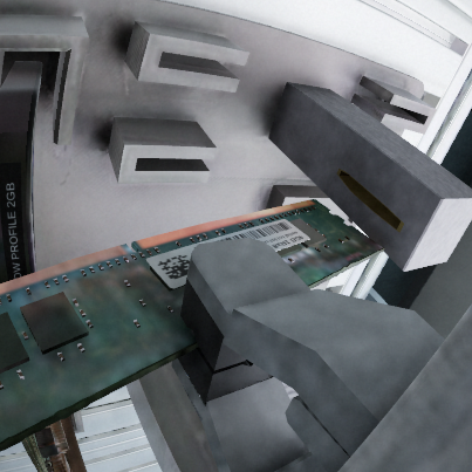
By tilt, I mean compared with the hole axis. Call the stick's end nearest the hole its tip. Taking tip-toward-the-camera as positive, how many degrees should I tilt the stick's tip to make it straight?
16 degrees
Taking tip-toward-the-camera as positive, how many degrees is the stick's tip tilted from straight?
-16 degrees
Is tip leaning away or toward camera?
away
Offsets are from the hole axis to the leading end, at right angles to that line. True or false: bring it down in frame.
False
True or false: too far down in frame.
True
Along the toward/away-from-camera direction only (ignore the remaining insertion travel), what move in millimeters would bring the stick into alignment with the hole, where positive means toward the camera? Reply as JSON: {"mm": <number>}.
{"mm": 4.7}
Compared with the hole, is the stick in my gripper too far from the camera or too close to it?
It's too far from the camera.
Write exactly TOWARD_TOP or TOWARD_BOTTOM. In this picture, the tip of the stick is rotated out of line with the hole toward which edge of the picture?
TOWARD_TOP
